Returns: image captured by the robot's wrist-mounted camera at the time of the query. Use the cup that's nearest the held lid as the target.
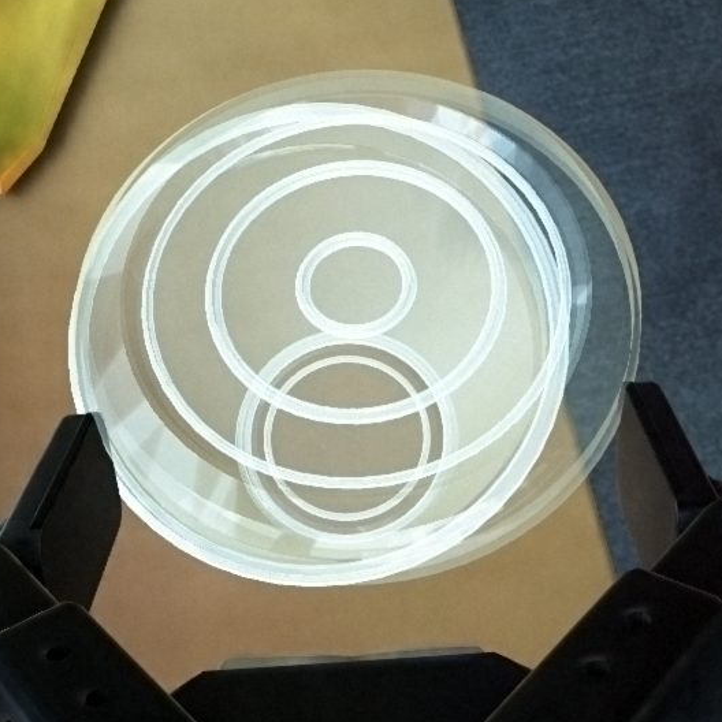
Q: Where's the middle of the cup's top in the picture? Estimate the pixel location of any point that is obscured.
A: (318, 326)
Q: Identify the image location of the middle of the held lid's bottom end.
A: (359, 307)
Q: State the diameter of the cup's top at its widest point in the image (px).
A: 505
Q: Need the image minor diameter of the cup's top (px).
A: 481
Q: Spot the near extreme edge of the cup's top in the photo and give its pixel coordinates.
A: (365, 580)
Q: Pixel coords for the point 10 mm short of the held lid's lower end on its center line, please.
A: (355, 278)
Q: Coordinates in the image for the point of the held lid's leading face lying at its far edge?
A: (315, 94)
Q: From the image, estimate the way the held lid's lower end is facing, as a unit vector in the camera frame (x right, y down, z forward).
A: [0.03, 0.47, 0.88]
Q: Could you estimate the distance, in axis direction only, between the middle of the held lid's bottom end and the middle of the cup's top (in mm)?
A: 13.0
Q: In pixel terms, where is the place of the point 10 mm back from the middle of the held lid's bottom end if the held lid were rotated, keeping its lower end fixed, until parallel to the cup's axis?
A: (356, 289)
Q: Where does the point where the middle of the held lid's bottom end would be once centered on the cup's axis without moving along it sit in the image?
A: (313, 306)
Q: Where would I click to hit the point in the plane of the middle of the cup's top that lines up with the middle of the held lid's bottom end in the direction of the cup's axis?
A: (361, 327)
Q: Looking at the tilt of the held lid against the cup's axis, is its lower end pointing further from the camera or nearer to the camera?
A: Nearer
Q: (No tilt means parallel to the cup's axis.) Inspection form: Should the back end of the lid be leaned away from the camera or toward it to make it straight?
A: The back end should be leaned 12° toward the camera.
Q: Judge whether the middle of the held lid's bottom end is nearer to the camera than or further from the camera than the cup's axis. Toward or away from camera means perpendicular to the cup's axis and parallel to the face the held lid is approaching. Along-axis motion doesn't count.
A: Nearer
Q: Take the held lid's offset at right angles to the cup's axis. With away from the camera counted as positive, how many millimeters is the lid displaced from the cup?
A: -1.8 mm
